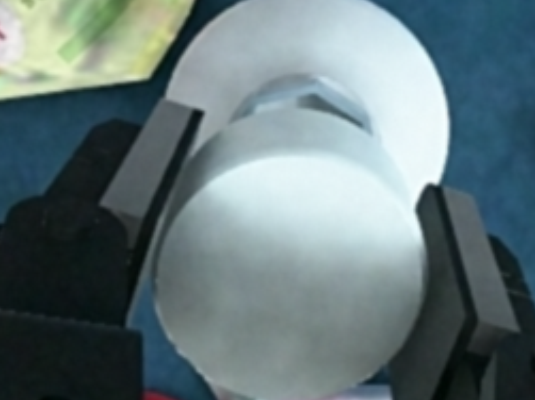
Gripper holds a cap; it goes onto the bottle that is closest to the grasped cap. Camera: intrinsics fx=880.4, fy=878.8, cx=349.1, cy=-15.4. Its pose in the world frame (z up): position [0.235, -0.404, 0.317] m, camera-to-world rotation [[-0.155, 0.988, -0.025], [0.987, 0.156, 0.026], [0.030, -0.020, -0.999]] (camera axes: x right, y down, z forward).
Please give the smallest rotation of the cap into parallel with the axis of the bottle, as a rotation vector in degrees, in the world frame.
[3, -10, 0]

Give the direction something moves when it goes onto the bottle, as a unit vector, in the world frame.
[0.00, 0.00, -1.00]

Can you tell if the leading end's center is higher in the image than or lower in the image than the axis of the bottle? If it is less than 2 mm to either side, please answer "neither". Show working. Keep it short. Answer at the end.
Leading end at [291, 225], bottle at [300, 167]
Gap along the axis ≈ 30.2 mm
Pushed straight on, it lands at [297, 183]
Its miss has a component of 15.7 px down in the image
Scale that way ≈ 5.5 px/mm
Offset = 15.7 / 5.5 = 2.9 mm
So: Lower

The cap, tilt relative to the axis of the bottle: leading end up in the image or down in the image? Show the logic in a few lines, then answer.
Leading end at [291, 225]
10 mm back along its center line: [290, 256]
If it were straight, that would be at [289, 243]
The difference has a component of 13.6 px down in the image
At about 7.35 px/mm, that's 13.6 / 7.35 = 1.9 mm
Its tail end leans asin(1.9 / 10) = 11° that way, so its leading end points up in the image
So: Up

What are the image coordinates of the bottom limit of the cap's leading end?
[291, 337]

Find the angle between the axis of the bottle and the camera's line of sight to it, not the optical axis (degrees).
11°
